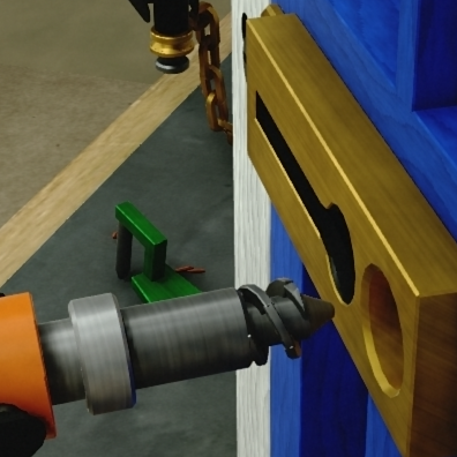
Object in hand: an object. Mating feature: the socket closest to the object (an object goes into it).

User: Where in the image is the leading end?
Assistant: (333, 309)
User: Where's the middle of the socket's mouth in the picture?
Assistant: (383, 329)
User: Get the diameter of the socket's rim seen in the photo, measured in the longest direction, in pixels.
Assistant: 122 px
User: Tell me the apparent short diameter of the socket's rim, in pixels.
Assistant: 34 px
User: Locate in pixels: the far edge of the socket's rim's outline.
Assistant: (367, 331)
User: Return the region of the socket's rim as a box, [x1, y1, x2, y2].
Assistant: [364, 270, 404, 390]
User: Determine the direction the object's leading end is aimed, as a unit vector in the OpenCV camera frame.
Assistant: [0.98, -0.18, 0.05]
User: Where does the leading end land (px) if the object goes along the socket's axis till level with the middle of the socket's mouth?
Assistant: (379, 303)
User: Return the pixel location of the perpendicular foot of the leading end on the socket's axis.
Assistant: (337, 336)
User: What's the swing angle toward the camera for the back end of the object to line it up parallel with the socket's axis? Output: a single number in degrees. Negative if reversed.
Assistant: +2
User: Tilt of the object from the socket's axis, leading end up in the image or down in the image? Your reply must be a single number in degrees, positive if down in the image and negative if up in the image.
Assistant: -3
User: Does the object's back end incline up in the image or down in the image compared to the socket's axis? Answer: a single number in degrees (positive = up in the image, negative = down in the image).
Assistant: -3
